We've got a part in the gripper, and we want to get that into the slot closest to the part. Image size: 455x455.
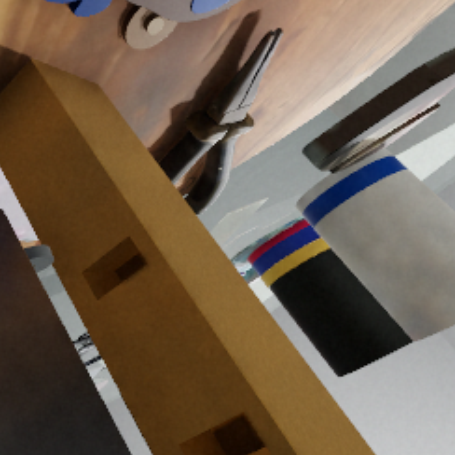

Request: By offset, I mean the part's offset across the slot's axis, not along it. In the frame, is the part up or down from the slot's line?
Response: It's up from the line in the frame.
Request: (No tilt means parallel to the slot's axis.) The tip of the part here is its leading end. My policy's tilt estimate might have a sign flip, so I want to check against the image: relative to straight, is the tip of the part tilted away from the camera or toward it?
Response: The tip is tilted toward the camera.
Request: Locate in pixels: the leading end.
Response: [45, 261]
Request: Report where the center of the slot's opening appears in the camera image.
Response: [113, 268]
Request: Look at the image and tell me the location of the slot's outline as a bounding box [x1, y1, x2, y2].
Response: [81, 235, 147, 300]
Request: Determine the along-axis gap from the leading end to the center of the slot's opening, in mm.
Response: 26 mm
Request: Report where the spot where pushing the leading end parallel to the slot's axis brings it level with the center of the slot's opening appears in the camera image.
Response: [110, 259]
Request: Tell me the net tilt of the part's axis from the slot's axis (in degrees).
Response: 8 deg
